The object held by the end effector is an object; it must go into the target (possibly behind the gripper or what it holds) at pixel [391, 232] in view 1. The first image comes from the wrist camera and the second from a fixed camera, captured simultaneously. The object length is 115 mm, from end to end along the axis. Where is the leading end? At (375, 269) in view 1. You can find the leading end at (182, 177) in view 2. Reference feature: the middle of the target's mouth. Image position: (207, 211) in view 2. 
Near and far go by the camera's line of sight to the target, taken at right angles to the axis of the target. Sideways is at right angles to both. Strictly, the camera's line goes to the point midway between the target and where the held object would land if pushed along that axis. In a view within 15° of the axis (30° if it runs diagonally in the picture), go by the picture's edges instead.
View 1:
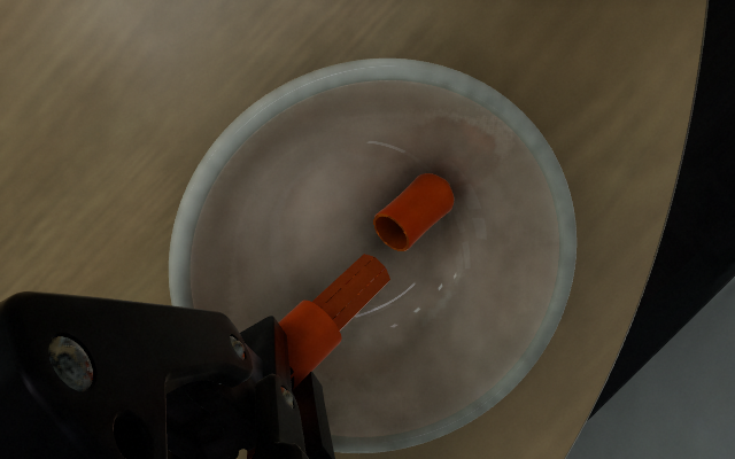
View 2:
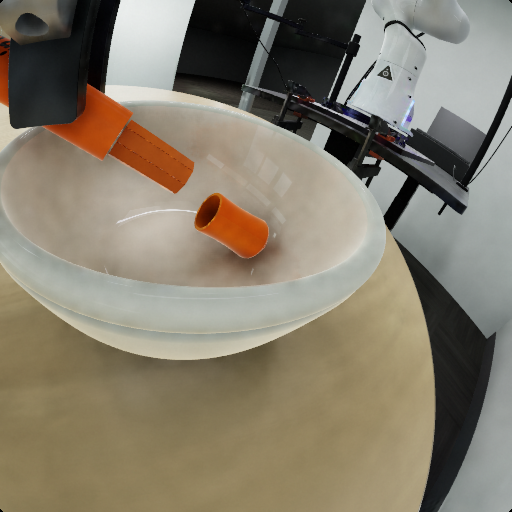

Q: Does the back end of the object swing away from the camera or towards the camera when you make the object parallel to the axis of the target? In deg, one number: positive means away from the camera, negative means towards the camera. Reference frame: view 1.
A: 0.4
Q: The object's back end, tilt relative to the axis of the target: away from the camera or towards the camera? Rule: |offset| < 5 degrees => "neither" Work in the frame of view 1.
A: neither
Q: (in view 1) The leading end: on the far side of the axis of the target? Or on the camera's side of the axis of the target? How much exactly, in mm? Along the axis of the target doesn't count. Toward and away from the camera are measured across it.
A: 5.3 mm to the camera's side
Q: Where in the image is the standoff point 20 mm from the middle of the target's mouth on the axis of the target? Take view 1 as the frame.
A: (355, 265)
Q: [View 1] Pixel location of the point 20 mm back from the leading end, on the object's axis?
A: (335, 307)
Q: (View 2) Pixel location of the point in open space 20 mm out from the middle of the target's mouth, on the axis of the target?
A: (166, 186)
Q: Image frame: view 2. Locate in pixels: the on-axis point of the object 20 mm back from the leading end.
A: (135, 147)
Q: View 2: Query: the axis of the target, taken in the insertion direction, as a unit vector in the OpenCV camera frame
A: [0.66, 0.37, 0.66]
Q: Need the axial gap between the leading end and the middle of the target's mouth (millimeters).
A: 18.1
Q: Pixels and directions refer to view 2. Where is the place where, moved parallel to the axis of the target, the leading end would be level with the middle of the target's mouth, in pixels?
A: (220, 202)
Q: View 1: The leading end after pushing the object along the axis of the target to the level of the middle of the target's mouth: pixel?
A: (407, 238)
